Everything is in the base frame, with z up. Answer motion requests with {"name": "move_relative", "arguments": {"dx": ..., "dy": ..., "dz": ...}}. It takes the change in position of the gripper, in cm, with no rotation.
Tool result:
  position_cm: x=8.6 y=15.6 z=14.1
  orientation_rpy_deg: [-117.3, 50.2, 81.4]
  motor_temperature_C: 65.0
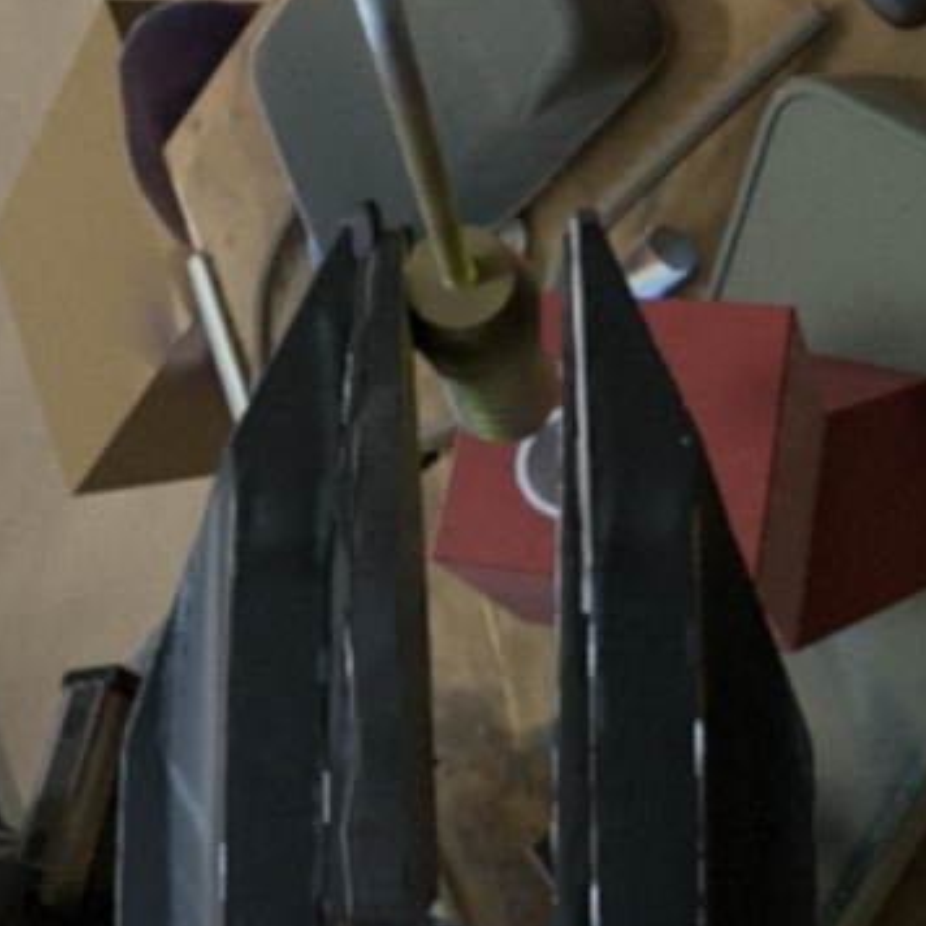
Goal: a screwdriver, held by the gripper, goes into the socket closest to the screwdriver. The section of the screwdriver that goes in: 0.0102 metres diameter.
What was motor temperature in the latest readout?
65.0 C

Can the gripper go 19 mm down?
{"name": "move_relative", "arguments": {"dx": 0.0, "dy": 0.0, "dz": -1.9}}
